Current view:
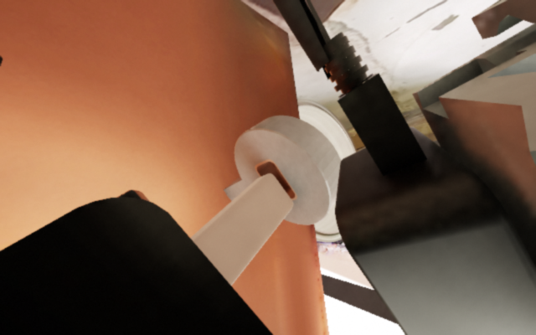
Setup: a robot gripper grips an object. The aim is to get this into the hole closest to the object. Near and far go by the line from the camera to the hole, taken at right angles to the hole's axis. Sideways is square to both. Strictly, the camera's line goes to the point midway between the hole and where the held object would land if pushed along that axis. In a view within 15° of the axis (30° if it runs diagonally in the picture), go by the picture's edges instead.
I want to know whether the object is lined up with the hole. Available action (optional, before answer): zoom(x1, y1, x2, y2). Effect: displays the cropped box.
zoom(210, 130, 360, 280)
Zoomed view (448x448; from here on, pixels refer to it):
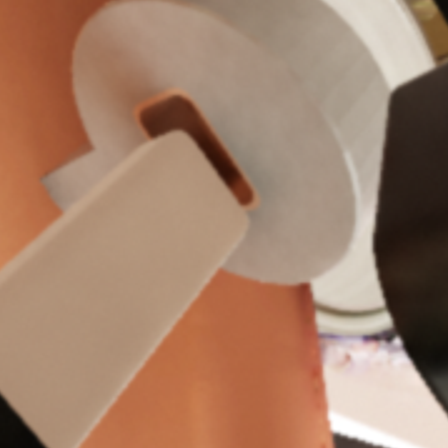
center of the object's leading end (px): (199, 179)
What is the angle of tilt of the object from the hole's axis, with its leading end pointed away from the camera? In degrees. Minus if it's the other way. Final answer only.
+1
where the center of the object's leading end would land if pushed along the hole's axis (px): (204, 173)
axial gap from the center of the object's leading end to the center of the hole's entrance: 2.1 mm
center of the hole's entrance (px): (193, 156)
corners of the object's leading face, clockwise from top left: (146, 142), (187, 123), (256, 219), (209, 227)
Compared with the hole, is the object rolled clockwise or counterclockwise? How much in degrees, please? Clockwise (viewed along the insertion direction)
counterclockwise, 2°
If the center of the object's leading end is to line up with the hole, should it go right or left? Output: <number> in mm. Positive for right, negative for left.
-4.7
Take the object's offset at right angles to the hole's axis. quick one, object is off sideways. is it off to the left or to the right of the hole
to the right
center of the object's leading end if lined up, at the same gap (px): (188, 161)
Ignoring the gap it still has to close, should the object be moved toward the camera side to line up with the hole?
Yes
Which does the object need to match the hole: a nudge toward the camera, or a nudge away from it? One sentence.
It needs a nudge toward the camera.
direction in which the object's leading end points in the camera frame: [0.60, -0.53, 0.60]
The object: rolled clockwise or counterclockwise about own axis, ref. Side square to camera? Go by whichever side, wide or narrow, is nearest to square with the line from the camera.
clockwise
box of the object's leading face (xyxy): [146, 123, 256, 227]
